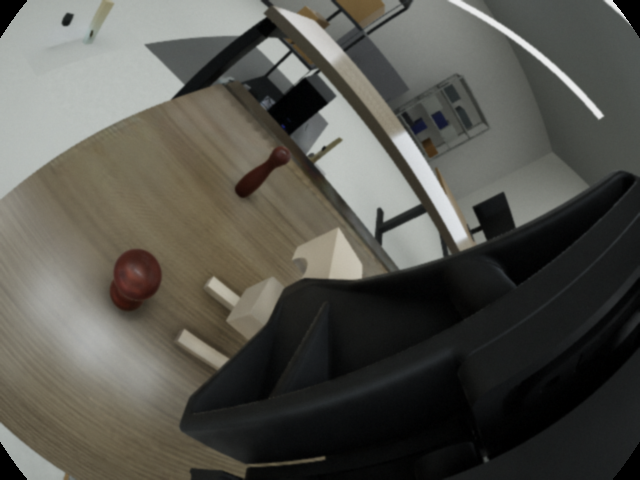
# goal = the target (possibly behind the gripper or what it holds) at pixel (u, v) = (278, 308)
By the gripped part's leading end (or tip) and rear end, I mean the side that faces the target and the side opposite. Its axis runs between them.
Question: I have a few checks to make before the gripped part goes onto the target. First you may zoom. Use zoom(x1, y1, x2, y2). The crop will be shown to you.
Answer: zoom(200, 220, 360, 380)
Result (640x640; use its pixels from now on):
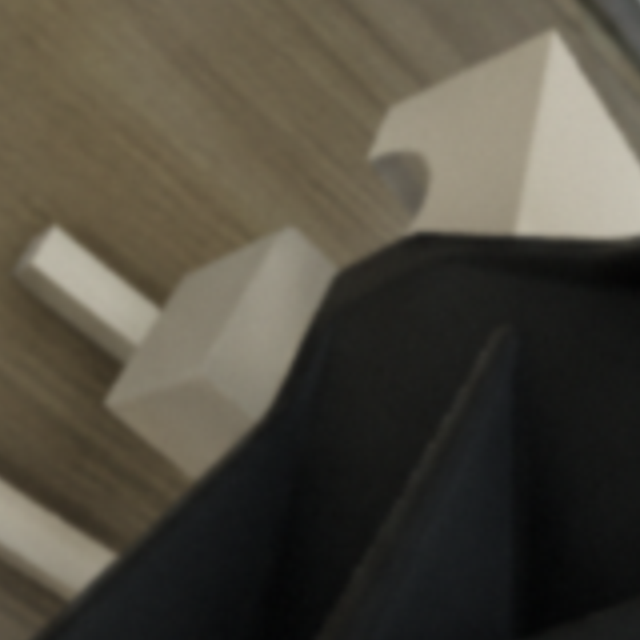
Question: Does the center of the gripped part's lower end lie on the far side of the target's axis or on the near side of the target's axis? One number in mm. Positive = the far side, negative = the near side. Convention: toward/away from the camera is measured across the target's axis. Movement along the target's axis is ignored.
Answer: -2.3
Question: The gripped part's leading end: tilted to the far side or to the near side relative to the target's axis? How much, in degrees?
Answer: 12 degrees to the near side
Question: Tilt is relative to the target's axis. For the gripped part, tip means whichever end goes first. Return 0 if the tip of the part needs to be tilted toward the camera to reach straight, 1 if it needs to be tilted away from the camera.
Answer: 1
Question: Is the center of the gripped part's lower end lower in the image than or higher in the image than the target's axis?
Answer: Higher
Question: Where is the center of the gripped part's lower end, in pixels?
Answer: [398, 312]
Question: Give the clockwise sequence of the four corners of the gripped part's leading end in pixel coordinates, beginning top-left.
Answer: [387, 107], [488, 244], [415, 565], [261, 414]
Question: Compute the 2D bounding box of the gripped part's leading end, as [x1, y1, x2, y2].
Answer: [261, 107, 488, 565]
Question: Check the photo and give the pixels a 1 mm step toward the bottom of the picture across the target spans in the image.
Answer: 6.8
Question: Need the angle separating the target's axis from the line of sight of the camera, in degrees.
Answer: 41
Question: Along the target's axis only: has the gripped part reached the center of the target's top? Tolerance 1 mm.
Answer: No
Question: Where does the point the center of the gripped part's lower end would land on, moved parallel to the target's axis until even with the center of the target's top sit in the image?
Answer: [300, 346]
